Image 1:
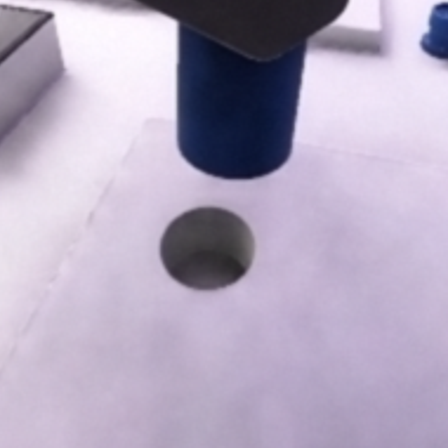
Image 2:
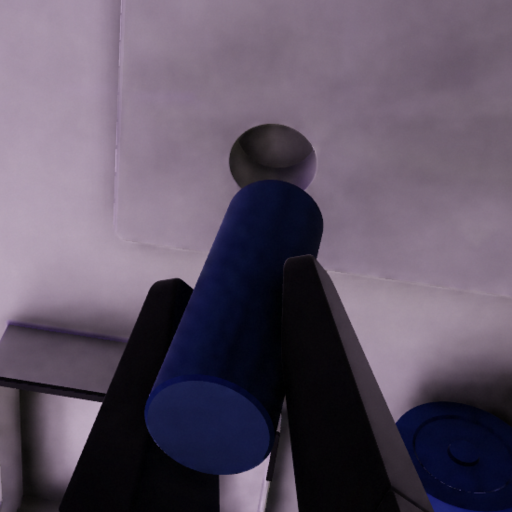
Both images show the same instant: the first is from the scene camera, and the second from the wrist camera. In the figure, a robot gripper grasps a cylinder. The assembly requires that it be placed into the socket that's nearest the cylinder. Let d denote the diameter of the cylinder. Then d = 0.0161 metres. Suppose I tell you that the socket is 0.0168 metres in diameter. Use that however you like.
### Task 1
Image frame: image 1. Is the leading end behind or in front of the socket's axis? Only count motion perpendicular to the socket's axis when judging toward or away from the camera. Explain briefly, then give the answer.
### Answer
Image 1: leading end at (234, 143), socket at (208, 245)
Image 2: leading end at (275, 221), socket at (272, 163)
Let g be the gap along the axis, d the offset away from image 1's camera, and s the offset to the right in image 1
s ≈ 3.8 mm
In image 1 it looks 13.5 mm out along the axis: 0.58 g + 0.82 d - 0.03 s = 13.5
In image 2 it looks 1.7 mm across the axis (right is positive): -0.97 d - 0.23 s = 1.7
Solving: g = 27.2 mm, d = -2.7 mm
Answer: in front

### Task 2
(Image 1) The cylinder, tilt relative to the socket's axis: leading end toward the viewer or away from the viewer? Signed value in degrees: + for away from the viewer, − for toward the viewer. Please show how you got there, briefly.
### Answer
If it were straight, the cylinder would be seen about 46° from end-on
It's seen about 52° from end-on
Its tail end leans 52 - 46 = 6° away from the viewer, so its leading end points toward the viewer
Answer: -6

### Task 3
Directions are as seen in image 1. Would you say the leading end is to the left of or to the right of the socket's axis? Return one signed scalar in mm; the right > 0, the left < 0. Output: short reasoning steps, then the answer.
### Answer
Leading end at (234, 143), socket at (208, 245)
Gap along the axis ≈ 27.4 mm
Pushed straight in, it lands at (229, 258)
Its miss has a component of 21.9 px to the right
Scale that way ≈ 5.69 px/mm
Offset = 21.9 / 5.69 = 3.8 mm
Answer: 3.8
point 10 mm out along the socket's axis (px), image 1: (208, 208)
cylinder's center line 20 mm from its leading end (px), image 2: (252, 290)
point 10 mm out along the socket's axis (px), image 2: (269, 189)
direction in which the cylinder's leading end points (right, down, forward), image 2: [0.24, -0.51, 0.83]
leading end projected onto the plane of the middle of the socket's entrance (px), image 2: (284, 145)

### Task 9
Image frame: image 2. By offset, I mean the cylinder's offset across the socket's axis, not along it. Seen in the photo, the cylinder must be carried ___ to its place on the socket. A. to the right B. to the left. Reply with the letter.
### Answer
B

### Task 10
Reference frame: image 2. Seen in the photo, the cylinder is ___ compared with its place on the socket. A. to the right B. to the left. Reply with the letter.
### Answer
A

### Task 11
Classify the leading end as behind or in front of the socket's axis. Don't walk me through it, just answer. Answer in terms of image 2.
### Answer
in front

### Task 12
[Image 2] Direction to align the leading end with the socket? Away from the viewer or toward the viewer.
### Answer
away

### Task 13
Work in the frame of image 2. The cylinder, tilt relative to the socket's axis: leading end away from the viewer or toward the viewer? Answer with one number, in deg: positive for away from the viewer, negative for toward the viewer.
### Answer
0
